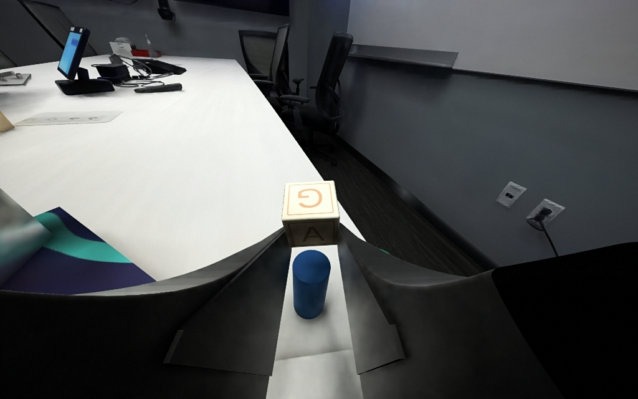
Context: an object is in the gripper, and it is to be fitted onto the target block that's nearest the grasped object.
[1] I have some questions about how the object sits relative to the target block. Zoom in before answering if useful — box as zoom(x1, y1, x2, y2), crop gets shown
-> zoom(250, 180, 400, 330)
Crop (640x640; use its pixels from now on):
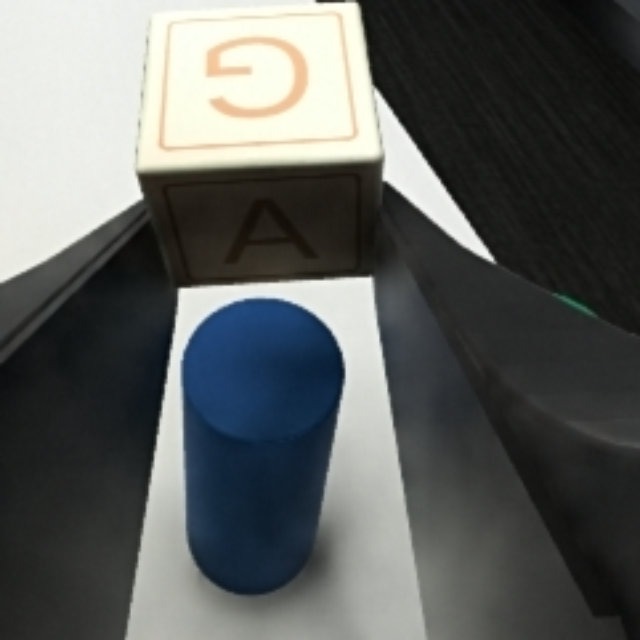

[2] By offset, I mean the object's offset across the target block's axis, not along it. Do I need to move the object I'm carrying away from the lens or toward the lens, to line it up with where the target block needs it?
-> I need to move it toward the lens.

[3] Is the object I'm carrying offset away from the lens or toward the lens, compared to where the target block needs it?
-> It's offset away from the lens.

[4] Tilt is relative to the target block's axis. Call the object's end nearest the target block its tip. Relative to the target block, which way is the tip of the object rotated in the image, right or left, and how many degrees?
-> Right, 5 degrees

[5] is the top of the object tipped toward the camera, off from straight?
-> yes

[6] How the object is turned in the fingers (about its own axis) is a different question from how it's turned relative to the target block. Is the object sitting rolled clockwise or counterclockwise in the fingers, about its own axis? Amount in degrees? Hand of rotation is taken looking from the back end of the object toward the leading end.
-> counterclockwise, 2°
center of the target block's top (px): (263, 363)
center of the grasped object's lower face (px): (271, 204)
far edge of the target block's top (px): (268, 295)
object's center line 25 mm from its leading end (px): (263, 97)
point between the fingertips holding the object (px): (266, 206)
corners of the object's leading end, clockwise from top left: (177, 140), (358, 129), (379, 279), (170, 293)
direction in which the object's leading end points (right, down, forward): [0.02, 0.67, 0.74]
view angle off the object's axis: 34°
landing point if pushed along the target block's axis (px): (262, 333)
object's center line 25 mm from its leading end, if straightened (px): (280, 76)
